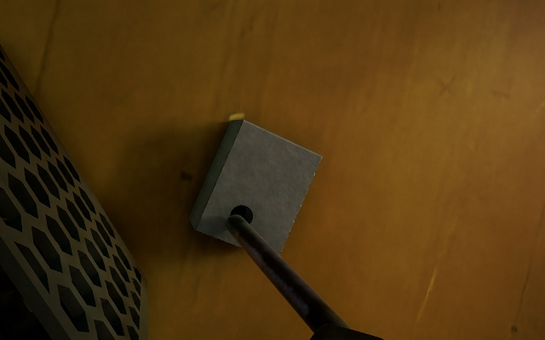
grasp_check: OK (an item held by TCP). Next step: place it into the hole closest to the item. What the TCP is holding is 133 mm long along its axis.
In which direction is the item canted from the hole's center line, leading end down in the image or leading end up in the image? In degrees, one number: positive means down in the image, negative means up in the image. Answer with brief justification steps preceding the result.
Leading end at [233, 222]
50 mm back along its center line: [277, 270]
If it were straight, that would be at [258, 248]
The difference has a component of 24.6 px down in the image
At about 2.72 px/mm, that's 24.6 / 2.72 = 9.0 mm
Its tail end leans asin(9.0 / 50) = 10° that way, so its leading end points up in the image
Answer: -10
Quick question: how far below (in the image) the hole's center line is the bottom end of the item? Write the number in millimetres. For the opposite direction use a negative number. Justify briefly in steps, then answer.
Leading end at [233, 222], hole at [241, 216]
Gap along the axis ≈ 3.8 mm
Pushed straight in, it lands at [231, 220]
Its miss has a component of 3.7 px down in the image
Scale that way ≈ 2.12 px/mm
Offset = 3.7 / 2.12 = 1.7 mm
Answer: 1.7
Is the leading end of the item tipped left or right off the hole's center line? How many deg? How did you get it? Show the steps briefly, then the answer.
Leading end at [233, 222]
50 mm back along its center line: [277, 270]
If it were straight, that would be at [258, 248]
The difference has a component of 20.0 px right
At about 2.7 px/mm, that's 20.0 / 2.7 = 7.4 mm
Its tail end leans asin(7.4 / 50) = 9° that way, so its leading end points left
Answer: 9 degrees left
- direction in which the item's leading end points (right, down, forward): [-0.39, -0.26, 0.88]
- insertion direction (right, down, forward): [-0.26, -0.08, 0.96]
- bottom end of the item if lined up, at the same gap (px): [243, 217]
